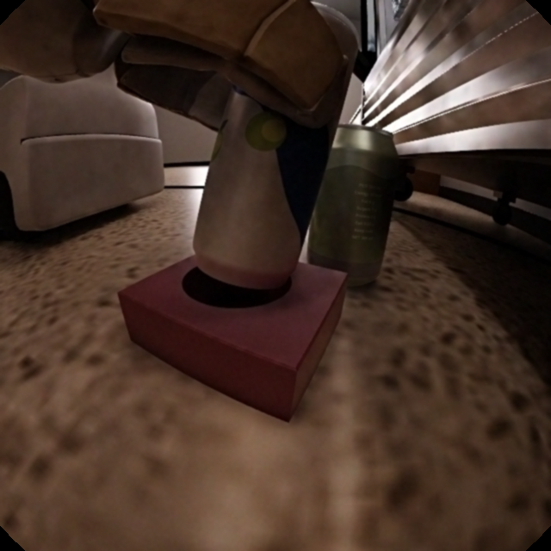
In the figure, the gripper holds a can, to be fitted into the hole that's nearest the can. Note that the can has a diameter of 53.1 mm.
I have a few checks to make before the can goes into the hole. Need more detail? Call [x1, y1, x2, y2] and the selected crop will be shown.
[110, 40, 430, 360]
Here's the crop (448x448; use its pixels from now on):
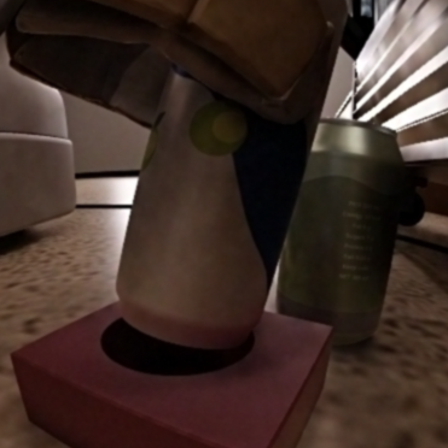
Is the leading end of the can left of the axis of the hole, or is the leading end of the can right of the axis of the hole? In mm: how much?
2.2 mm right
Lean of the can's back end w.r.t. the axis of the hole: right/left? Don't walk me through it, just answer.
right
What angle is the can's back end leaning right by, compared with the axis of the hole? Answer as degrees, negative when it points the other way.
13
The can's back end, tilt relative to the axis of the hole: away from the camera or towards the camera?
away
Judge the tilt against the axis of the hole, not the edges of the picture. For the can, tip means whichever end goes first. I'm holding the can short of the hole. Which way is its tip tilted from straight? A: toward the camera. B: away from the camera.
A
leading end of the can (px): [183, 321]
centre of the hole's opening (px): [177, 334]
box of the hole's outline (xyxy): [100, 305, 254, 375]
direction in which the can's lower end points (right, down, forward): [-0.26, 0.91, 0.31]
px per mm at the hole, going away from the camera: 1.2
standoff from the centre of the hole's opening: 5.4 mm
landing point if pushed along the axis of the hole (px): [183, 335]
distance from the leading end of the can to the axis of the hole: 2.4 mm
